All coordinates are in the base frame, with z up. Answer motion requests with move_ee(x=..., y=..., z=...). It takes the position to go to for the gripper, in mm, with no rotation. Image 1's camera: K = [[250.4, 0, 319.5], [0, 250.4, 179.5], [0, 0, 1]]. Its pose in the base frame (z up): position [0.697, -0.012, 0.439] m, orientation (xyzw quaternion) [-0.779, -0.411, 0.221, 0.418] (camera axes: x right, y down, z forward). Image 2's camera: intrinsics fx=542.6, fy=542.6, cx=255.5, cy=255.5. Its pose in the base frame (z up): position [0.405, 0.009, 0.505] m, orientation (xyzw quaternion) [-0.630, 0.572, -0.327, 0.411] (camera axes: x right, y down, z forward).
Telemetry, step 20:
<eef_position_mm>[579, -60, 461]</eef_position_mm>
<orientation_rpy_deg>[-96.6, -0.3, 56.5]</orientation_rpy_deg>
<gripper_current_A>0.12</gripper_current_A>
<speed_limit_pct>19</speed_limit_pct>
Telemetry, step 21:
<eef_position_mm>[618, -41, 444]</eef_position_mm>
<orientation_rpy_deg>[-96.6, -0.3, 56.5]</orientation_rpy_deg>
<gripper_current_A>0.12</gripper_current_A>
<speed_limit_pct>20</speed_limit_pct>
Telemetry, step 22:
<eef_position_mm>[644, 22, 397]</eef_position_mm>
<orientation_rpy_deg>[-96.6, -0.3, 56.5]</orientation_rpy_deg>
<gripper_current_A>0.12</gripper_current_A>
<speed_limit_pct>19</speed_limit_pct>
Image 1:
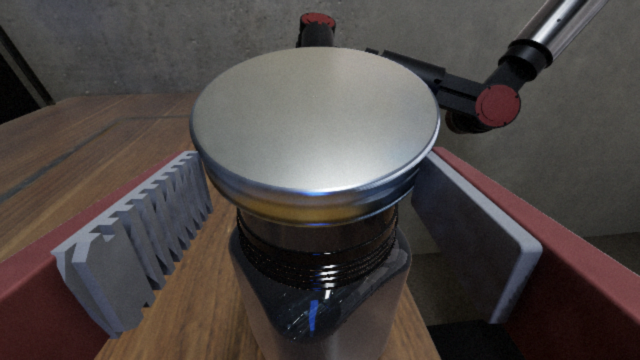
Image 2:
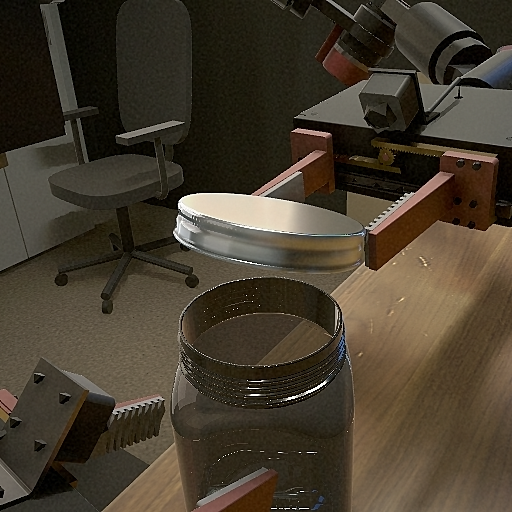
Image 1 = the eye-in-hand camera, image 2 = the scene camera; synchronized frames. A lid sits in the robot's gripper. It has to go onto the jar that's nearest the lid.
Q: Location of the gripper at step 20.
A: [579, -60, 461]
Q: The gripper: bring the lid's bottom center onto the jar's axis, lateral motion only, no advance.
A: move_ee(x=638, y=26, z=397)
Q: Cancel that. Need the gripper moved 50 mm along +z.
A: move_ee(x=644, y=22, z=447)
